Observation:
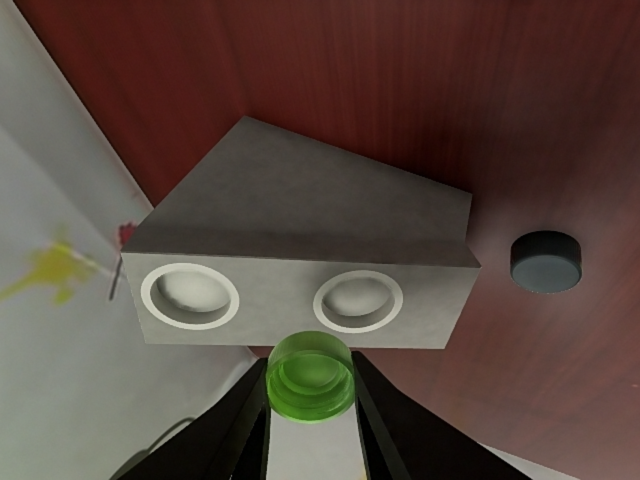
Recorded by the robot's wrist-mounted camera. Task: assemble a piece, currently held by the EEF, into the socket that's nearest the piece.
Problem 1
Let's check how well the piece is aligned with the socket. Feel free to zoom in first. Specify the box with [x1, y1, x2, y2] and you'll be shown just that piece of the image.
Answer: [170, 200, 450, 480]
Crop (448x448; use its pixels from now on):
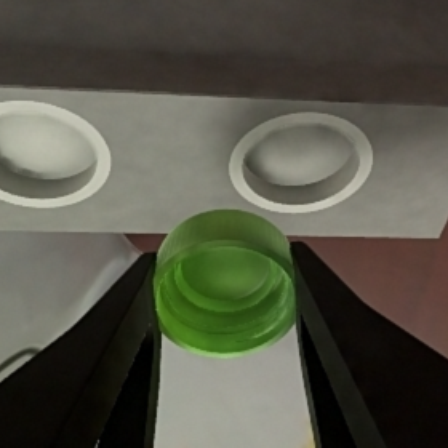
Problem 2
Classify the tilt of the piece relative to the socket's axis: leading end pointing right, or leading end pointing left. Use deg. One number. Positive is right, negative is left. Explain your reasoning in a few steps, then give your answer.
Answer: Leading end at [225, 261]
10 mm back along its center line: [226, 293]
If it were straight, that would be at [227, 301]
The difference has a component of 0.7 px right
At about 4.76 px/mm, that's 0.7 / 4.76 = 0.1 mm
Its rear end leans asin(0.1 / 10) = 1° that way, so its leading end points left
=> -1
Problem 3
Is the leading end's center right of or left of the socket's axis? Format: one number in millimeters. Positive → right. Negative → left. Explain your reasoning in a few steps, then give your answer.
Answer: Leading end at [225, 261], socket at [301, 166]
Gap along the axis ≈ 29.5 mm
Pushed straight in, it lands at [221, 167]
Its miss has a component of 78.8 px left
Scale that way ≈ 3.68 px/mm
Offset = 78.8 / 3.68 = 21.4 mm
=> -21.4
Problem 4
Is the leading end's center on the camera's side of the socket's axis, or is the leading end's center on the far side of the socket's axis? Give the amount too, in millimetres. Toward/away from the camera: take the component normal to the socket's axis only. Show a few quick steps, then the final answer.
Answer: Leading end at [225, 261], socket at [301, 166]
Gap along the axis ≈ 29.5 mm
Pushed straight in, it lands at [221, 167]
Its miss has a component of 8.2 px towards the camera
Scale that way ≈ 2.65 px/mm
Offset = 8.2 / 2.65 = 3.1 mm
=> Camera's side, 3.1 mm
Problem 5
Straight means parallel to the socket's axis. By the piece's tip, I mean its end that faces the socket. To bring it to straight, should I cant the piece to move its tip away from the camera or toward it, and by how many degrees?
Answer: Tip toward the camera, 15°
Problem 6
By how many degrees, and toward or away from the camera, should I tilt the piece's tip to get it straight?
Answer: 15 degrees, toward the camera.
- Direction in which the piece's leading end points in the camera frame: [-0.04, -0.33, 0.94]
